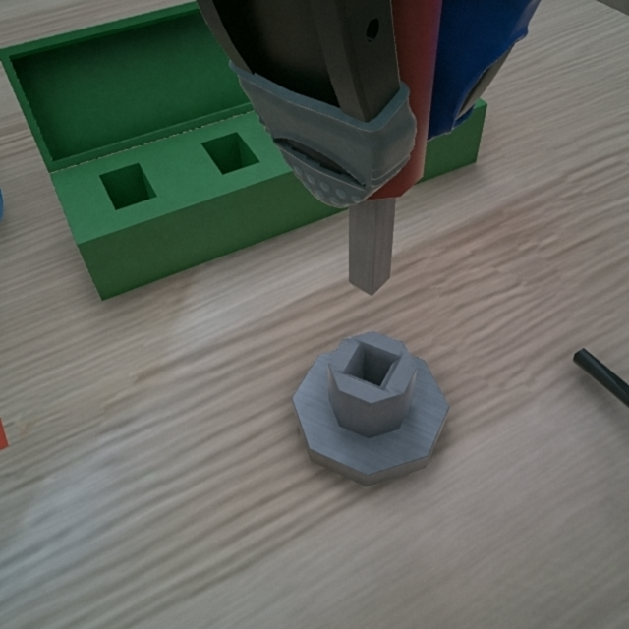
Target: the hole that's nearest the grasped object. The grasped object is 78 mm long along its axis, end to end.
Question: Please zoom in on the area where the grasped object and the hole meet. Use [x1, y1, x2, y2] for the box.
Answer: [220, 100, 510, 390]
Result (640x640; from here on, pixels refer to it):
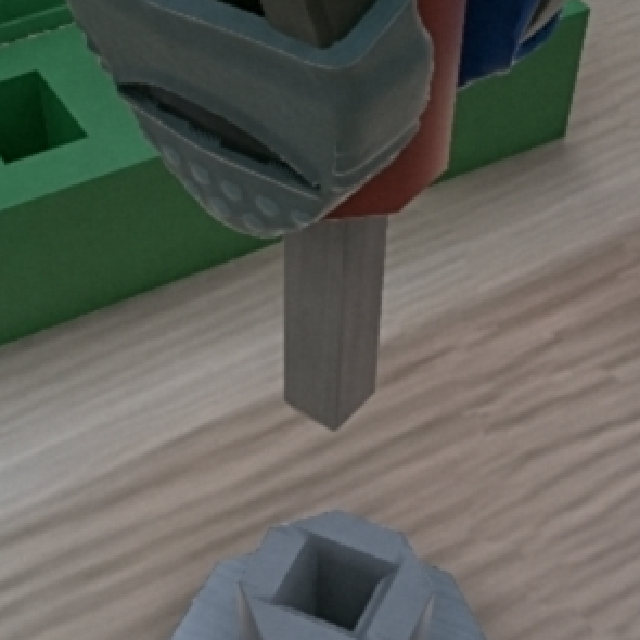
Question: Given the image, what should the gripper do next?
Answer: Twist the grasped object 12° counterclockwise, as seen from its tail end. Shift the grasped object 2 mm right and 1 mm toward the camera. Then push it straight in.
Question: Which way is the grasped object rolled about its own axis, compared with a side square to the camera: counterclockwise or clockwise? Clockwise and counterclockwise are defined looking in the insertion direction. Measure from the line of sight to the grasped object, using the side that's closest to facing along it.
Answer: Clockwise
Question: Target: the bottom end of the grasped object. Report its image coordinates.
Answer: (329, 406)
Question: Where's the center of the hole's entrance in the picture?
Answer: (335, 585)
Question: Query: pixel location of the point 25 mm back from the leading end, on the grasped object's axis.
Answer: (335, 235)
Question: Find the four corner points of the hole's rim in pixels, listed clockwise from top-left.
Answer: (312, 536), (395, 567), (359, 636), (274, 602)
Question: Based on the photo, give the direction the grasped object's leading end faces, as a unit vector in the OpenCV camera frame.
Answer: [0.04, 0.64, 0.76]
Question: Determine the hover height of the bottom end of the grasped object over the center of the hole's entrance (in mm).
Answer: 33 mm
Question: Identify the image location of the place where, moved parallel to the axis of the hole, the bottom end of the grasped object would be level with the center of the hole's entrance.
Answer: (320, 578)
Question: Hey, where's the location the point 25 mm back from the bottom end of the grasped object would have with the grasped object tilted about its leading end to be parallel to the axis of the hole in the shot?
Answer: (337, 235)
